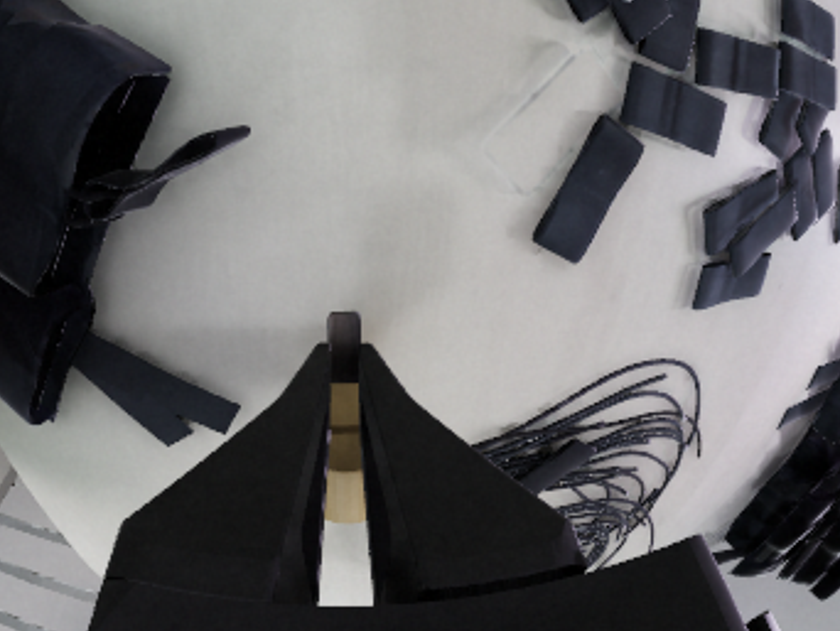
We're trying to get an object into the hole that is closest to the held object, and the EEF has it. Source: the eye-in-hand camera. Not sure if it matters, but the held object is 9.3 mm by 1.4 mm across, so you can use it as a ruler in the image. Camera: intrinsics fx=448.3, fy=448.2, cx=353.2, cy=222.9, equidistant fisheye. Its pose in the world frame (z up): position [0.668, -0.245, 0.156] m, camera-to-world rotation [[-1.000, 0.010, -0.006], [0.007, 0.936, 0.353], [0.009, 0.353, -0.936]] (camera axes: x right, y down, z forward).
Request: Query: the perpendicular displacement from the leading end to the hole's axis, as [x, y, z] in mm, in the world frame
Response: [-0.1, 0.0, -3.0]
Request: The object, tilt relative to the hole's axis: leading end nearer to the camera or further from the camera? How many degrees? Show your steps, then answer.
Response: If it were straight, the object would be seen about 49° from end-on
It's seen about 61° from end-on
Its back end leans 61 - 49 = 12° further from the camera, so its leading end points nearer to the camera
Answer: Nearer, 12°
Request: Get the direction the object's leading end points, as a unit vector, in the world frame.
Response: [-0.01, 0.98, 0.21]
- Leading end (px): [344, 382]
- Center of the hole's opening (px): [346, 429]
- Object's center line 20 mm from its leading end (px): [342, 312]
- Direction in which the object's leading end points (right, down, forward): [0.01, 0.99, 0.14]
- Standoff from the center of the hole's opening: 22.0 mm
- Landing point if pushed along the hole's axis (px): [346, 436]
